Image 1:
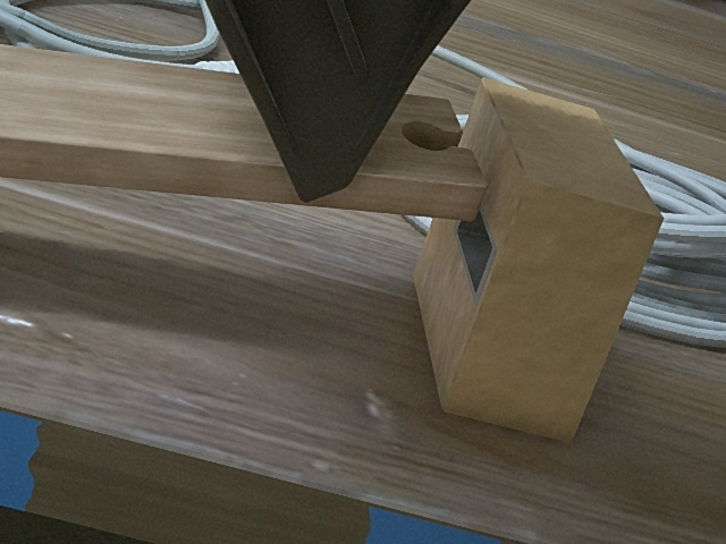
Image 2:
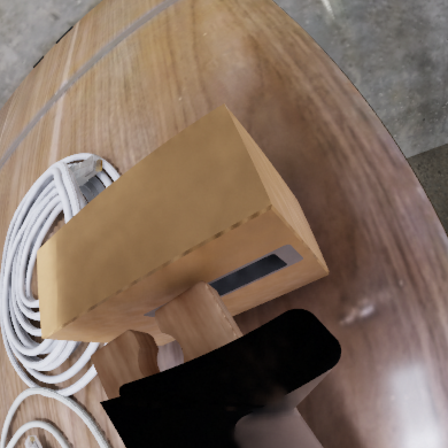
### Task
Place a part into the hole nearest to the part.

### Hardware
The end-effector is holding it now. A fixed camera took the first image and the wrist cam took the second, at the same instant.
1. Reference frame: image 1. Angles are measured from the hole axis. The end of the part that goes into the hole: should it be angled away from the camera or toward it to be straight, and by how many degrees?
Toward the camera, 10°
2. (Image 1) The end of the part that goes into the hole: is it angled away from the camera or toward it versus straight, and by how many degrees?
Away from the camera, 10°
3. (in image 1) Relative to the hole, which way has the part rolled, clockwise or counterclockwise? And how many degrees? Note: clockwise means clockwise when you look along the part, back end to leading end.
Clockwise, 14°
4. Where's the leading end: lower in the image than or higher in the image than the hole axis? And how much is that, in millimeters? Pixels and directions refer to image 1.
Higher, 18.6 mm
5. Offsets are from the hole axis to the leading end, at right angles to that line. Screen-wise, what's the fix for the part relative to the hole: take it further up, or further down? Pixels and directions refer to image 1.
Take it further down on the screen.
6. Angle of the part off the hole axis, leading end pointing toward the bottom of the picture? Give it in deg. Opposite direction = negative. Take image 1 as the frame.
-9
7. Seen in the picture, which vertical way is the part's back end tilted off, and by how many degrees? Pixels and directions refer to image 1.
Down, 9°
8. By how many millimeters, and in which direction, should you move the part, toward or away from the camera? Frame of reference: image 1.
11.1 mm toward the camera
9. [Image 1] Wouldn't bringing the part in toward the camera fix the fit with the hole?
Yes
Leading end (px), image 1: (462, 158)
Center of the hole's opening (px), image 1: (473, 239)
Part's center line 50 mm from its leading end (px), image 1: (272, 138)
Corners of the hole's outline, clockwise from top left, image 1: (472, 188), (492, 247), (475, 294), (456, 230)
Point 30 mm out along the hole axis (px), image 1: (358, 208)
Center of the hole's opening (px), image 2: (220, 288)
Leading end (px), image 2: (150, 322)
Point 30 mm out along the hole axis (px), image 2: (250, 388)
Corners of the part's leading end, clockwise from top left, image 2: (88, 355), (202, 277), (215, 288), (111, 357)
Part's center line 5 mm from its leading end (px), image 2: (158, 338)
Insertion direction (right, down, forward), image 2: [-0.27, -0.91, 0.32]
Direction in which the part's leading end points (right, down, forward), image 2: [-0.48, -0.81, 0.32]
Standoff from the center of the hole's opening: 5.8 mm
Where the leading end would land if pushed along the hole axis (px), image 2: (146, 302)
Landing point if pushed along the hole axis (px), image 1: (483, 164)
